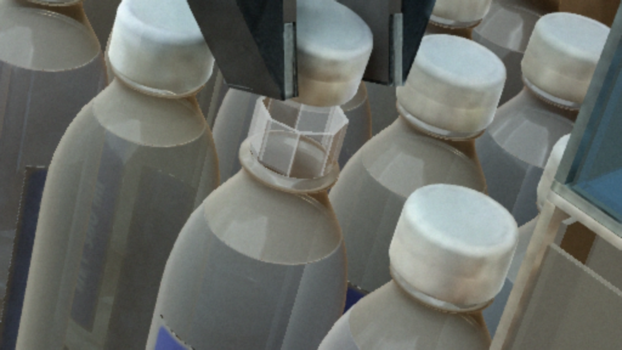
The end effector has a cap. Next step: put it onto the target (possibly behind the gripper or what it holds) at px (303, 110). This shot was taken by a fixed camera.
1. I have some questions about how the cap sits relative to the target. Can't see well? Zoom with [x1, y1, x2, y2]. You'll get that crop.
[160, 0, 330, 170]
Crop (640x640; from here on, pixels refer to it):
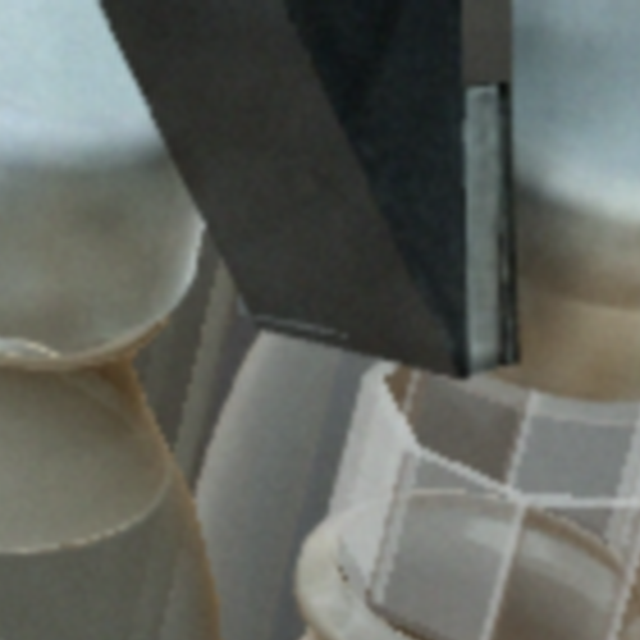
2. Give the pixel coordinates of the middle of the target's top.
(537, 415)
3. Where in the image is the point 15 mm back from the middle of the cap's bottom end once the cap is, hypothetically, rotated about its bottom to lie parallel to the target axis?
(583, 105)
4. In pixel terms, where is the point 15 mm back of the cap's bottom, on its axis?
(596, 115)
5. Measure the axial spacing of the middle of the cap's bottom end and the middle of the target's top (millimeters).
8.6 mm
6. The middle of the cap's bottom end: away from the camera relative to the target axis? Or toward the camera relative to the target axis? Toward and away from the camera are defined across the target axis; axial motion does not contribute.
away
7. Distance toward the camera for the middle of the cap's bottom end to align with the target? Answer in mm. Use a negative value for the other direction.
5.4
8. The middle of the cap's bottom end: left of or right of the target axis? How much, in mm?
left, 2.8 mm
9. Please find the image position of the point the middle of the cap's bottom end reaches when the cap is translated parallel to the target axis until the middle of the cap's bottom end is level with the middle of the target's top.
(511, 373)
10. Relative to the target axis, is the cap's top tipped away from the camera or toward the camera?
toward
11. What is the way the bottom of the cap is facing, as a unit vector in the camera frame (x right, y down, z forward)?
[-0.30, 0.77, 0.56]
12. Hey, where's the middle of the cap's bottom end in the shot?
(537, 277)
